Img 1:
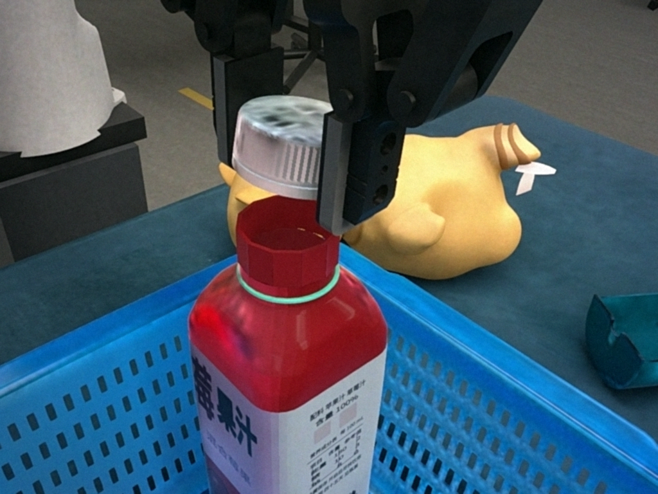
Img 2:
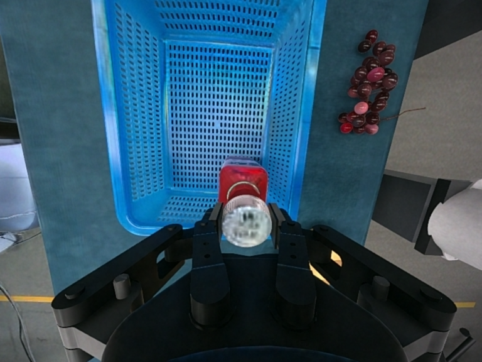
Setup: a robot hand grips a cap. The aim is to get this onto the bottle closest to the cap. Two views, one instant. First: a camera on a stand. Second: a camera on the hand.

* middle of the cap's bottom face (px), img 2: [245, 215]
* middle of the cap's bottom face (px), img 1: [297, 168]
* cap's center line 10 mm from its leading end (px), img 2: [246, 222]
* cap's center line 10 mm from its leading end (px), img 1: [301, 138]
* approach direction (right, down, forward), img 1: [-0.04, 0.81, 0.59]
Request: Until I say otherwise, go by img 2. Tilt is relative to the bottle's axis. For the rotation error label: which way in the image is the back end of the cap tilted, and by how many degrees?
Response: Left, 4°
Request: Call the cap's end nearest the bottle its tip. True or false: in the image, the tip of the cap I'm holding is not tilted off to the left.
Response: True
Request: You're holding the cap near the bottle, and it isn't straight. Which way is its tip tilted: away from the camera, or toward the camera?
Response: toward
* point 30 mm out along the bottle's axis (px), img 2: [247, 218]
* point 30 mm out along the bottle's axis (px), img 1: [288, 138]
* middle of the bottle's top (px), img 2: [244, 204]
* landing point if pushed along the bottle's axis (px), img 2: [244, 207]
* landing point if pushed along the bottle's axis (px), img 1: [296, 218]
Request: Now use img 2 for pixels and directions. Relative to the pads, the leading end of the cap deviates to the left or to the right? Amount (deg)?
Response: 1° left
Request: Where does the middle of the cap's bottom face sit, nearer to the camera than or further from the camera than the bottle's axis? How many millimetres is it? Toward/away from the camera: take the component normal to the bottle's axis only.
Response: 3 mm further
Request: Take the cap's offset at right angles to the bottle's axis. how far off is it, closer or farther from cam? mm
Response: farther, 3 mm
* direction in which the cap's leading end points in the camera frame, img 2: [0.00, -0.38, 0.93]
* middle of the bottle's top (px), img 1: [288, 222]
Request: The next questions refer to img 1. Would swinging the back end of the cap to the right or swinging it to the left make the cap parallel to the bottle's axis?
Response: left
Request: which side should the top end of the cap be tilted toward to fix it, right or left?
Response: left
